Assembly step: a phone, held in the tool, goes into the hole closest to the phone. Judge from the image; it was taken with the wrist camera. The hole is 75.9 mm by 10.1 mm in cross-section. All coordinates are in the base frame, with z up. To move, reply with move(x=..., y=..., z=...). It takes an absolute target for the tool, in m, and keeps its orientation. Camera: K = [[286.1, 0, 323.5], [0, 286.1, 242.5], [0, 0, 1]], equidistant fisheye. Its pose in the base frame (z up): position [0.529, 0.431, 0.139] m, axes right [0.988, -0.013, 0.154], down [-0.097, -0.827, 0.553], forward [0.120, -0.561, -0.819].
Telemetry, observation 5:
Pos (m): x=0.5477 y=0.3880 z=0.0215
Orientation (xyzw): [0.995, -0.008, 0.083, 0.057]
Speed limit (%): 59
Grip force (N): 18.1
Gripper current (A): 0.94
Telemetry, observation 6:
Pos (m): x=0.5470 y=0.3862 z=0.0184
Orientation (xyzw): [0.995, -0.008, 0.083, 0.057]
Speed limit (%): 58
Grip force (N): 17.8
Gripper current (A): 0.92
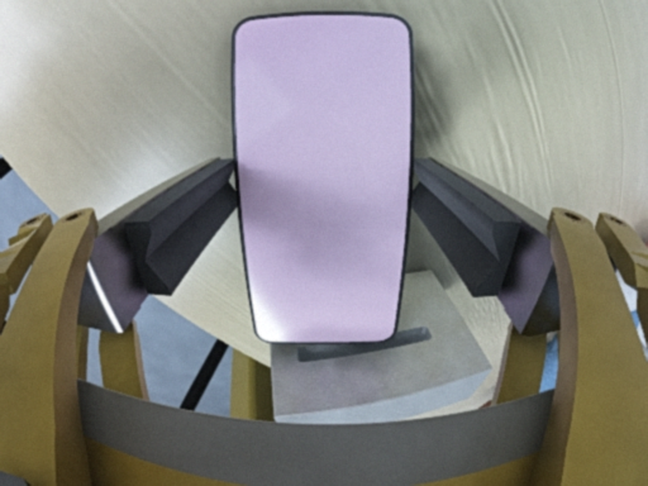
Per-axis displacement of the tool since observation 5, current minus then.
x=-0.0007 y=-0.0018 z=-0.0031
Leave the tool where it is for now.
move(x=0.5470, y=0.3862, z=0.0184)
